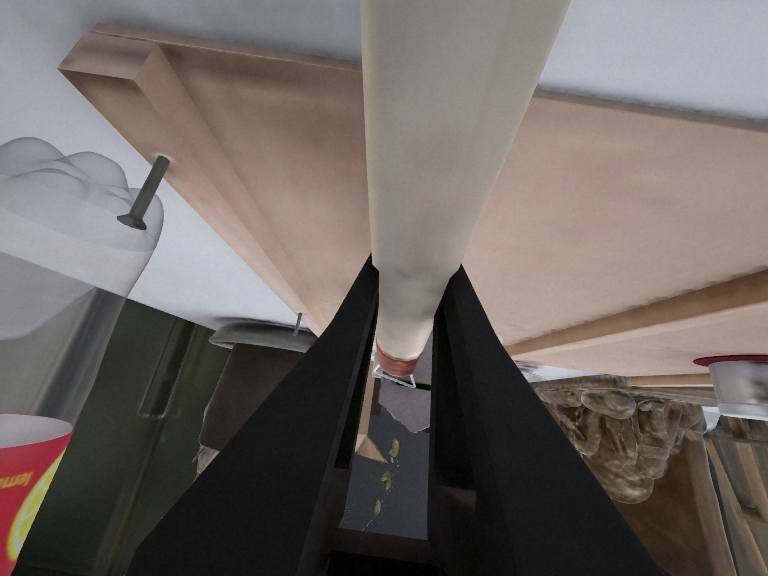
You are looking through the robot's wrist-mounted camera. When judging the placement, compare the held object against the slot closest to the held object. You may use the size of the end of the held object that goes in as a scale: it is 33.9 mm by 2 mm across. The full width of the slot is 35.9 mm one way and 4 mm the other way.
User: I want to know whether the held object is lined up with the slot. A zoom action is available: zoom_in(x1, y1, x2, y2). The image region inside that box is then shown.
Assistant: zoom_in(300, 310, 460, 470)
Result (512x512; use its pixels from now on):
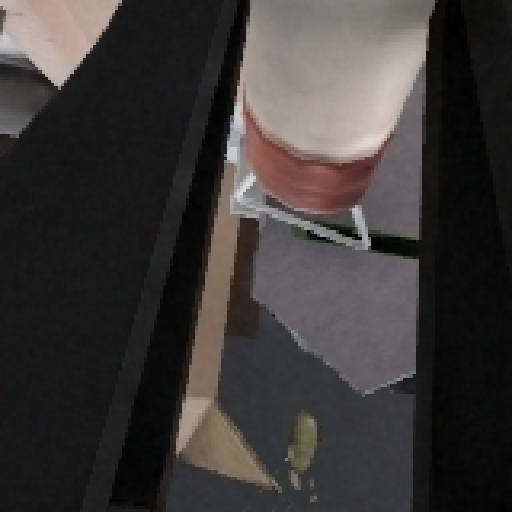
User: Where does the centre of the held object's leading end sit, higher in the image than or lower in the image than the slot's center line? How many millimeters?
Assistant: 4.3 mm higher
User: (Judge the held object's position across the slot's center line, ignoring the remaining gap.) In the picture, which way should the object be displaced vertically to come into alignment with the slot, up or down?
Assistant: Down
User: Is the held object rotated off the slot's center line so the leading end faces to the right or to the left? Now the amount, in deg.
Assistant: 2 degrees right
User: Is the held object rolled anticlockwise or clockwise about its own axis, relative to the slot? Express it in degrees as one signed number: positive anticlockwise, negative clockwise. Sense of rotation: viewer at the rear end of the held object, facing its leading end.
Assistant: -11
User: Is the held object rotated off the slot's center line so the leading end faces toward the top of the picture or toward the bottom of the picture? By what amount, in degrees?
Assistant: 10 degrees down
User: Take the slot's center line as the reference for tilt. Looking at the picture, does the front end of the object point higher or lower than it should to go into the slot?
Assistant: lower
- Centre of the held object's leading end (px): (300, 223)
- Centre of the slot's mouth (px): (381, 242)
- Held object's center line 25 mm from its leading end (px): (304, 199)
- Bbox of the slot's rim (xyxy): [306, 220, 456, 265]
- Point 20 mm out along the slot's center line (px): (395, 242)
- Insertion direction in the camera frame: [-0.04, 0.34, 0.94]
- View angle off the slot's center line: 9 degrees
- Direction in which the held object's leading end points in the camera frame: [-0.01, 0.49, 0.87]
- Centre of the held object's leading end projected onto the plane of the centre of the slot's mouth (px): (299, 224)
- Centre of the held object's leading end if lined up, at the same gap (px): (382, 242)
